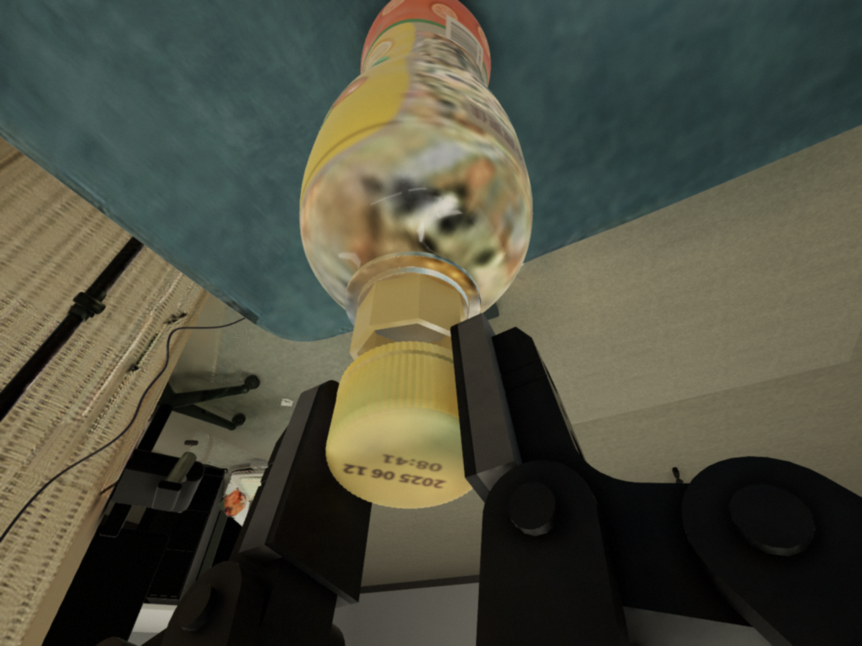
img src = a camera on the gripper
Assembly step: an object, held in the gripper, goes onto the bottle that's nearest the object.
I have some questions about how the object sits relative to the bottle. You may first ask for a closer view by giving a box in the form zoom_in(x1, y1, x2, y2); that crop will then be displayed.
zoom_in(300, 270, 570, 540)
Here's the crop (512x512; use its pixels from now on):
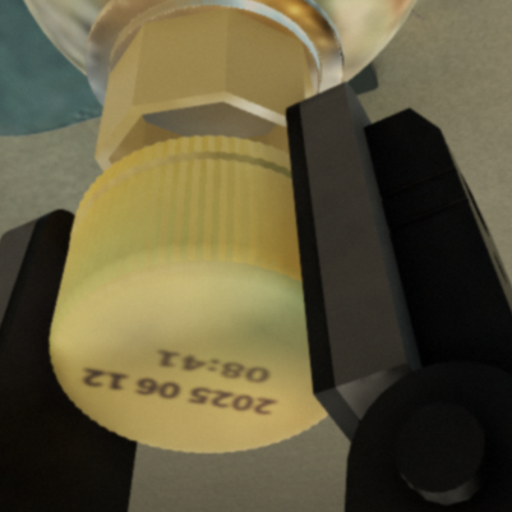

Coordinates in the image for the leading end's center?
(211, 243)

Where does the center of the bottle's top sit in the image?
(210, 168)

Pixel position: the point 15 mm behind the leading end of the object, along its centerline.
(207, 355)

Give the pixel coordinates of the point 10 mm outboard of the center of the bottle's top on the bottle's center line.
(206, 246)

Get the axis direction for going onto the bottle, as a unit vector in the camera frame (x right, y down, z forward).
[0.01, -0.74, 0.67]

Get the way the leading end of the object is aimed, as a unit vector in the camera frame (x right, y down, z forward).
[-0.01, -0.56, 0.83]

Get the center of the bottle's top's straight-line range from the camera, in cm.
8.5 cm

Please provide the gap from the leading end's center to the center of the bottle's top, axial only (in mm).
5.8 mm

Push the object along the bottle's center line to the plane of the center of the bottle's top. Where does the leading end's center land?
(213, 200)

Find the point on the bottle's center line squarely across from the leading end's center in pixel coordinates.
(207, 212)

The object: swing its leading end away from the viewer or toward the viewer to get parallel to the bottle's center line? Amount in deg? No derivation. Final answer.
Toward, 13.4 deg

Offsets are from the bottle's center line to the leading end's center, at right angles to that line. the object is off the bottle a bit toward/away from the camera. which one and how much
away, 6.2 mm
